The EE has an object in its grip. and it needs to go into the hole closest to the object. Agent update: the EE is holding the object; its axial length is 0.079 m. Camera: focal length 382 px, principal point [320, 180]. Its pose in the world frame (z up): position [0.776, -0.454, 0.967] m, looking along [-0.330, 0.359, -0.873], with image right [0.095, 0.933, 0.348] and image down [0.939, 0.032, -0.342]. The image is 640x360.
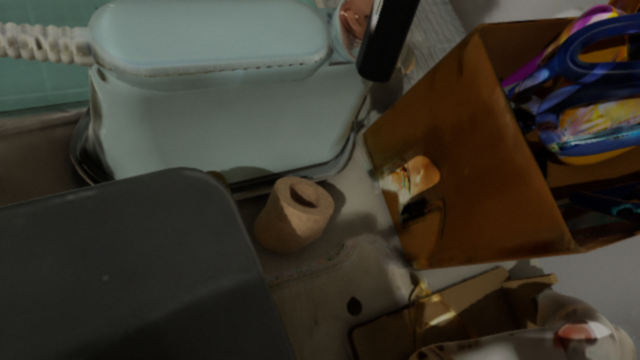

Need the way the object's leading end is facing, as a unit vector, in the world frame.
[0.44, 0.07, -0.90]
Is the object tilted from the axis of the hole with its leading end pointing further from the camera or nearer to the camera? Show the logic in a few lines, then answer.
If it were straight, the object would be seen about 79° from end-on
It's seen about 66° from end-on
Its back end leans 79 - 66 = 13° nearer to the camera, so its leading end points further from the camera
=> Further
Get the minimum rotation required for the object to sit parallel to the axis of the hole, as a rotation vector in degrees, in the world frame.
[-11, -9, -6]
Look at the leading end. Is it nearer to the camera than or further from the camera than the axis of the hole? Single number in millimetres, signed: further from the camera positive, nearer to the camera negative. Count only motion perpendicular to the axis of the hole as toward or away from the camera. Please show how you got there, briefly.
Leading end at [372, 72], hole at [304, 195]
Gap along the axis ≈ 80.2 mm
Pushed straight in, it lands at [311, 202]
Its miss has a component of 3.8 px nearer to the camera
Scale that way ≈ 0.9 px/mm
Offset = 3.8 / 0.9 = 4.2 mm
=> -4.2
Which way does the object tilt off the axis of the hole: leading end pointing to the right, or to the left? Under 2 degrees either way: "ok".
Right
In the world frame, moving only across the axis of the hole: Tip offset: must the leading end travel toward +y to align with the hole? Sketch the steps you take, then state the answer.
Move to the right ≈ -5.4 mm, along [0.48, 0.86, 0.17]
Move further from the camera ≈ 4.2 mm, along [-0.68, 0.48, -0.56]
y: -5.4 × 0.86 + 4.2 × 0.48 = -2.6 mm
=> No
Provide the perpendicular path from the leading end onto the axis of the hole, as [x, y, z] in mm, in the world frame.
[-5.4, -2.6, -3.3]
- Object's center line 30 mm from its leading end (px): [393, 8]
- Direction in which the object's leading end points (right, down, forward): [-0.20, 0.72, 0.66]
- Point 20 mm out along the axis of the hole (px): [317, 167]
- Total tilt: 15 degrees
